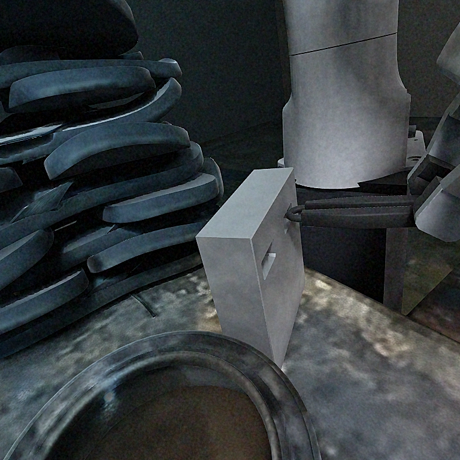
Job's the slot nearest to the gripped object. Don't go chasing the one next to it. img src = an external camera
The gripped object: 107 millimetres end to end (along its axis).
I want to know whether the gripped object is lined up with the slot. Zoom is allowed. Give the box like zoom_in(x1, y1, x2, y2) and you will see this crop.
zoom_in(250, 100, 440, 290)
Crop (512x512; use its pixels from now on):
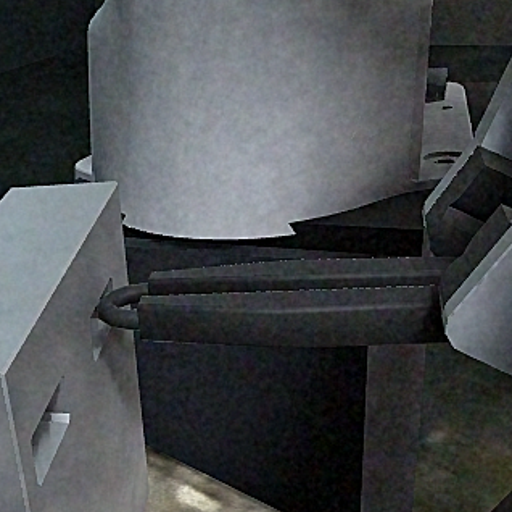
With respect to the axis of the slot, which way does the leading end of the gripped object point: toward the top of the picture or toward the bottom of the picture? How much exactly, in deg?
down, 1°
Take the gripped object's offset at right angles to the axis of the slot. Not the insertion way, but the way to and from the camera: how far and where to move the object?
10 mm farther from the camera
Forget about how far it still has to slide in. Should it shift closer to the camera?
No
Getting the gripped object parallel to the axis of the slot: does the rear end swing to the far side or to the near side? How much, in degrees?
far side, 1°
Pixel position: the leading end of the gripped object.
(96, 306)
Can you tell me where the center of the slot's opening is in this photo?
(103, 318)
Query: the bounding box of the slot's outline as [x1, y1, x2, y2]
[89, 274, 116, 364]
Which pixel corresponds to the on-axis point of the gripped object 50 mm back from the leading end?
(374, 300)
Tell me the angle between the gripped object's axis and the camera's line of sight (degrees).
75°
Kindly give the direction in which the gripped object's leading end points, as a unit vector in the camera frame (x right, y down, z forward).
[-0.91, 0.00, 0.42]
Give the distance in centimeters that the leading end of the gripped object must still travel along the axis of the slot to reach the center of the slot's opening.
0.1 cm
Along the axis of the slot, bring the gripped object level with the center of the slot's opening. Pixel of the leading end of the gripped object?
(91, 306)
